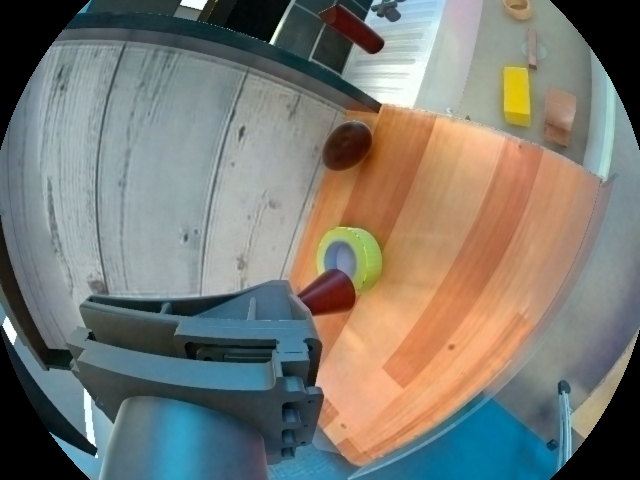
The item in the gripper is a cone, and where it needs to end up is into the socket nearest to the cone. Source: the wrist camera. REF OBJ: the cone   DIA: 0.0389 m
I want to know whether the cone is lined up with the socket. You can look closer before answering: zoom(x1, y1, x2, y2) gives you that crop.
zoom(270, 230, 420, 380)
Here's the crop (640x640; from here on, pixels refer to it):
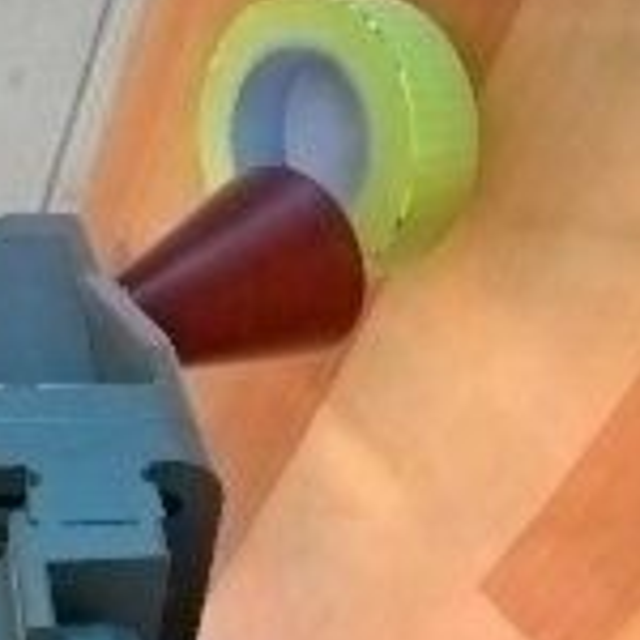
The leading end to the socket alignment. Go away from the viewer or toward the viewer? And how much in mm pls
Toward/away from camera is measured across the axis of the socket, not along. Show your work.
Leading end at [286, 260], socket at [294, 139]
Gap along the axis ≈ 16.6 mm
Pushed straight in, it lands at [343, 249]
Its miss has a component of 35.1 px toward the viewer
Scale that way ≈ 3.48 px/mm
Offset = 35.1 / 3.48 = 10.1 mm
=> away, 10.1 mm
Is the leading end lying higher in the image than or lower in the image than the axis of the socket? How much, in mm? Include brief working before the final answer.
Leading end at [286, 260], socket at [294, 139]
Gap along the axis ≈ 16.6 mm
Pushed straight in, it lands at [343, 249]
Its miss has a component of 115.9 px toward the bottom of the picture
Scale that way ≈ 4.8 px/mm
Offset = 115.9 / 4.8 = 24.1 mm
=> lower, 24.1 mm
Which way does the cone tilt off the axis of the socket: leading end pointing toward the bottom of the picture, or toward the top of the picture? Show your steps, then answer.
Leading end at [286, 260]
30 mm back along its center line: [172, 308]
If it were straight, that would be at [162, 283]
The difference has a component of 25.8 px toward the bottom of the picture
At about 5.76 px/mm, that's 25.8 / 5.76 = 4.5 mm
Its back end leans asin(4.5 / 30) = 9° that way, so its leading end points toward the top of the picture
=> up
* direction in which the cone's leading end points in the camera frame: [0.69, -0.12, 0.71]
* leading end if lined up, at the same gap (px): [236, 143]
